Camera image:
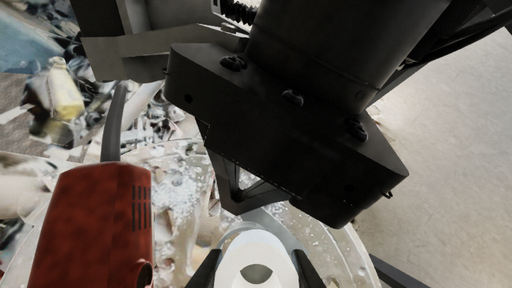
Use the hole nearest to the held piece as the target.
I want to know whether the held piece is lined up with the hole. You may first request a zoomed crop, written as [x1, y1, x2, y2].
[200, 158, 330, 288]
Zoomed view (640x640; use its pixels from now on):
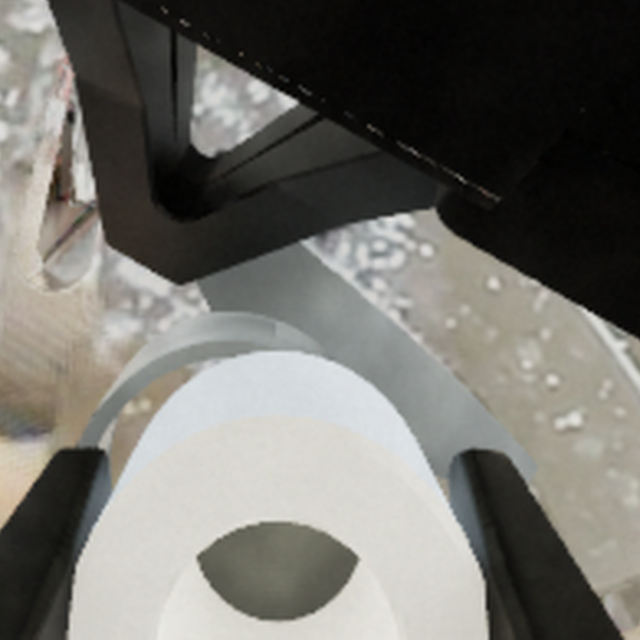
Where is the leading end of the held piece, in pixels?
(277, 517)
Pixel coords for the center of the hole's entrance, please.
(226, 516)
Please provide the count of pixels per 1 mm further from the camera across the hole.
9.4
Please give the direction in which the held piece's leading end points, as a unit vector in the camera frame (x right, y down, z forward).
[0.00, 0.25, 0.97]
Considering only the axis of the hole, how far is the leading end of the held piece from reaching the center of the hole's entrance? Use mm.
9.4 mm
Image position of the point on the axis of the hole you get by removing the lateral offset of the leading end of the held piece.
(222, 548)
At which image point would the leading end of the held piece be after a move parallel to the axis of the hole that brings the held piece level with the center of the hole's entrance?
(277, 488)
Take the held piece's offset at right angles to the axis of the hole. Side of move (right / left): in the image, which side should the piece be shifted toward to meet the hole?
Left
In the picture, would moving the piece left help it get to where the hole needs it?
Yes
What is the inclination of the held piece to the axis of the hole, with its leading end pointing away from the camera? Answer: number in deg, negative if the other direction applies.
0.9
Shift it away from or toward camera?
Away
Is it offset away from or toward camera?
Toward
